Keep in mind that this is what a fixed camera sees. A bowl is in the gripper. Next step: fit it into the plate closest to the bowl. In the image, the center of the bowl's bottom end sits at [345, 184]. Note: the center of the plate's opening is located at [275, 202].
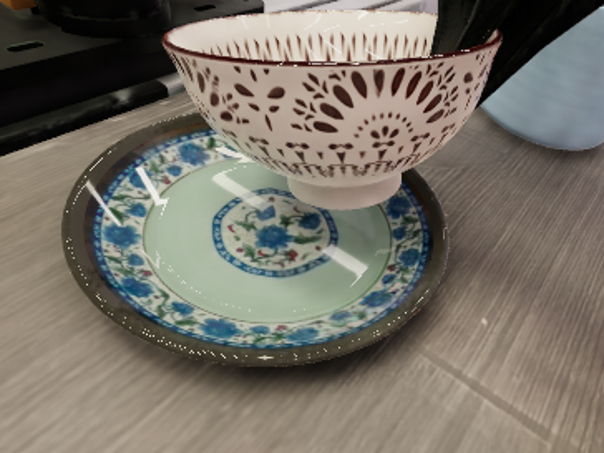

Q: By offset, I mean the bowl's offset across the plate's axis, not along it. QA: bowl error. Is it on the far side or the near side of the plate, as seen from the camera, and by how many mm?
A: Far side, 7.7 mm
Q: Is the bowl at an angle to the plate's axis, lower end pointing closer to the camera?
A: Yes
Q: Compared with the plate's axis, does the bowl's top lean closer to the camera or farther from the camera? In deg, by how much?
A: Farther, 12 degrees
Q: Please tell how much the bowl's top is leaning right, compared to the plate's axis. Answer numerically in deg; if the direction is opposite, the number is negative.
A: -10
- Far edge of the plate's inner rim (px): [290, 113]
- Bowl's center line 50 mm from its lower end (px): [338, 60]
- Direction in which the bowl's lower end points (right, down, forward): [0.00, 0.80, 0.59]
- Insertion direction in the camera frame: [-0.19, 0.65, 0.73]
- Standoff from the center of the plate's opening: 8.0 mm
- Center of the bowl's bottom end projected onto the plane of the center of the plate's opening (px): [343, 199]
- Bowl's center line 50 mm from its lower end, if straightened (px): [363, 72]
